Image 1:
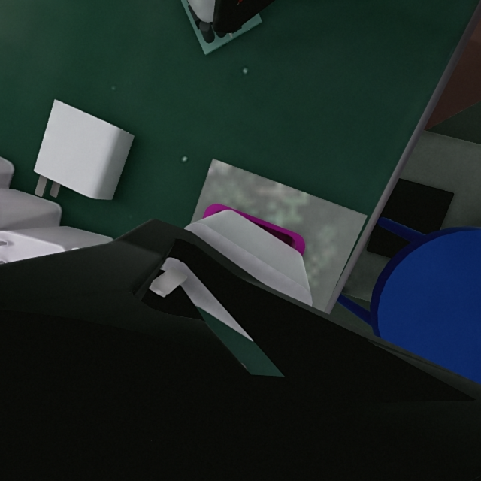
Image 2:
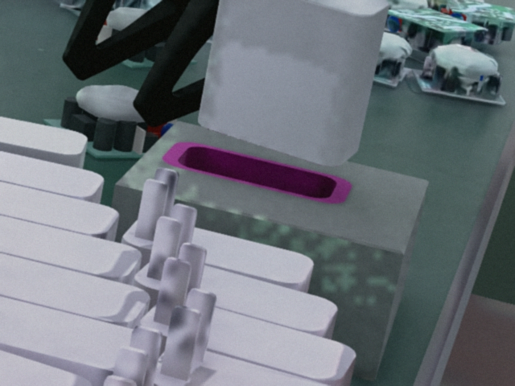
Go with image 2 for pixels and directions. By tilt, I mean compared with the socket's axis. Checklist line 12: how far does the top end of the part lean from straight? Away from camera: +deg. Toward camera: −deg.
-5°

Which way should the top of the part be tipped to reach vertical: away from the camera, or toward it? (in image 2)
away

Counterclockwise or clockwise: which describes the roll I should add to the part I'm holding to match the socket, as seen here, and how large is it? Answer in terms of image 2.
Counterclockwise, 11°.

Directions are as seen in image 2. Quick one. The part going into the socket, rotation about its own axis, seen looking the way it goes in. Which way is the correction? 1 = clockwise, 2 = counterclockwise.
2

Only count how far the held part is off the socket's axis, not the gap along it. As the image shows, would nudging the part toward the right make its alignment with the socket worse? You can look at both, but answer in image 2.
Yes

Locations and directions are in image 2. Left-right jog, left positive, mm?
4.0 mm

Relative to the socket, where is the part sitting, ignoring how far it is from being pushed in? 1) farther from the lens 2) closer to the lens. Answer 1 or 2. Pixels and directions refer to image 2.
2

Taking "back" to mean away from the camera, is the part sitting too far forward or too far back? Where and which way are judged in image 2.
too far forward
